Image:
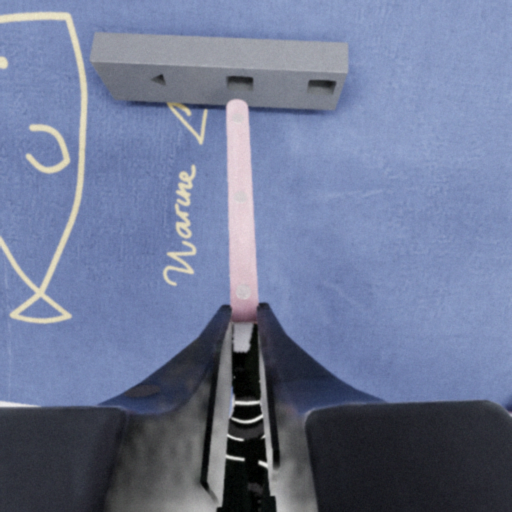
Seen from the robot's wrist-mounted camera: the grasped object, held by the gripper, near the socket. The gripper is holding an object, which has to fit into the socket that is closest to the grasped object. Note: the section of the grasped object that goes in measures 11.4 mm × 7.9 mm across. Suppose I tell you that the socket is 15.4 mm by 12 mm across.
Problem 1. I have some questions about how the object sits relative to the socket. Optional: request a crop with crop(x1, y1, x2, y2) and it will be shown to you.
crop(140, 60, 310, 230)
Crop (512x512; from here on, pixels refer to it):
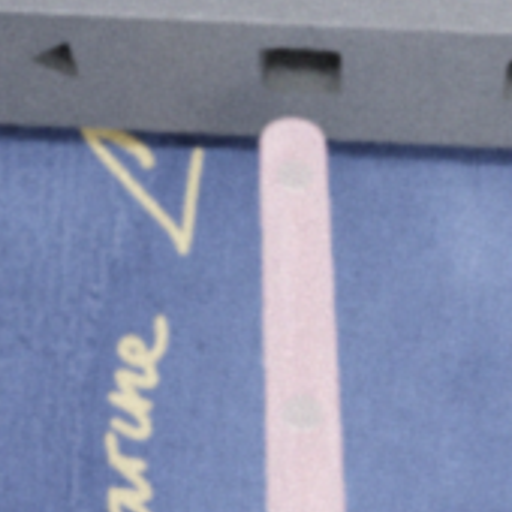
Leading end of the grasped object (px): x=291, y=132
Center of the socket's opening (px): x=300, y=72
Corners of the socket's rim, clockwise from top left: x=257, y=47, x=340, y=50, x=342, y=95, x=263, y=92
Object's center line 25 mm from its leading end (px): x=295, y=248
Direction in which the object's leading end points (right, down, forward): [-0.05, -0.94, 0.34]
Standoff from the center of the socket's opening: 19.4 mm
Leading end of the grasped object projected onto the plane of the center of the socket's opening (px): x=299, y=39
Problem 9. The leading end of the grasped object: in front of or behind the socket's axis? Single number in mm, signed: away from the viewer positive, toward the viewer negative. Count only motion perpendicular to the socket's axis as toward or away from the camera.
-8.4
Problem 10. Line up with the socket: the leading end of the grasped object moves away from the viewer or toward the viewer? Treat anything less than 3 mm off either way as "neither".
Away
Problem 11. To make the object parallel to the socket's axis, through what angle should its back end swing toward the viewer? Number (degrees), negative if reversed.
-8.5
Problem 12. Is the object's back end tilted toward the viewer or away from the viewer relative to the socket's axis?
Toward
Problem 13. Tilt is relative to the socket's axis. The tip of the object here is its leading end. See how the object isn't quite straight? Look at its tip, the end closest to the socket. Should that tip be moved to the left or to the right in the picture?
Right
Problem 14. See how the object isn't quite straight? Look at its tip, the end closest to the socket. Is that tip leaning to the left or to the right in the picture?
Left
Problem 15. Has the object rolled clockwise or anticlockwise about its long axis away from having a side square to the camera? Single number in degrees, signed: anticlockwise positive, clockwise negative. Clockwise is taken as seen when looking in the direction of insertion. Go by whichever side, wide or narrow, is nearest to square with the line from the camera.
-3.3
